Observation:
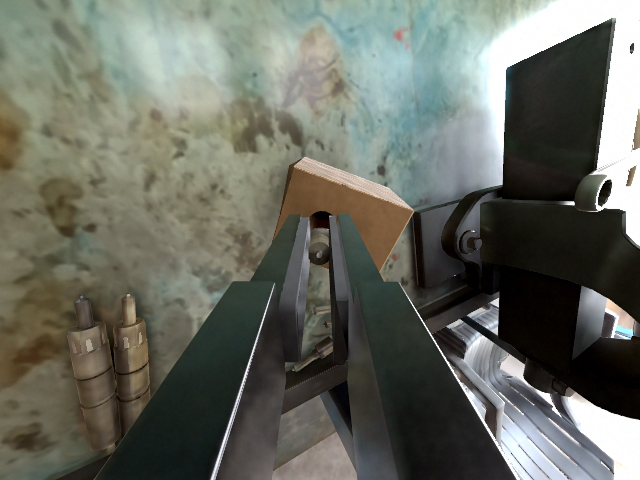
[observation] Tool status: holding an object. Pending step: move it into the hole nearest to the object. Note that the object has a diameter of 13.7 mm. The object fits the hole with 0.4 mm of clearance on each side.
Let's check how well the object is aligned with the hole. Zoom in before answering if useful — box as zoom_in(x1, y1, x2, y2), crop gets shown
zoom_in(200, 170, 390, 360)
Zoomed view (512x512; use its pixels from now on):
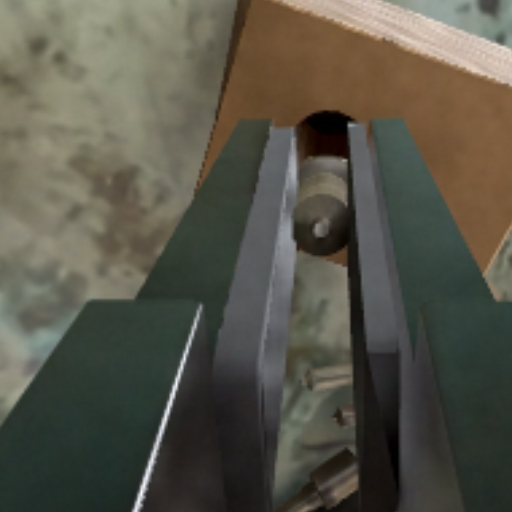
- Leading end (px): [325, 192]
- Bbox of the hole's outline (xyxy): [289, 110, 368, 184]
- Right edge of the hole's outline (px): [368, 152]
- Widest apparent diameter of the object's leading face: 77 px
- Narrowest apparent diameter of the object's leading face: 76 px
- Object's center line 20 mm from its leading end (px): [324, 203]
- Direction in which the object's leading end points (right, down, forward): [0.01, -0.08, 1.00]
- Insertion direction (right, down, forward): [0.04, -0.43, 0.90]
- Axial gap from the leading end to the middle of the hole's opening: 0.6 cm
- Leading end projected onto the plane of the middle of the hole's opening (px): [326, 178]
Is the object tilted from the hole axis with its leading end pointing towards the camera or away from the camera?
Away
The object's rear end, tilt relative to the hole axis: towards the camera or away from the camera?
Towards
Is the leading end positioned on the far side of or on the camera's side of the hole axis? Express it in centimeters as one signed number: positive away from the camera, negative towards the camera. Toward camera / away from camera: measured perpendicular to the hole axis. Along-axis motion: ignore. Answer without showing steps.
0.6
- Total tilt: 21°
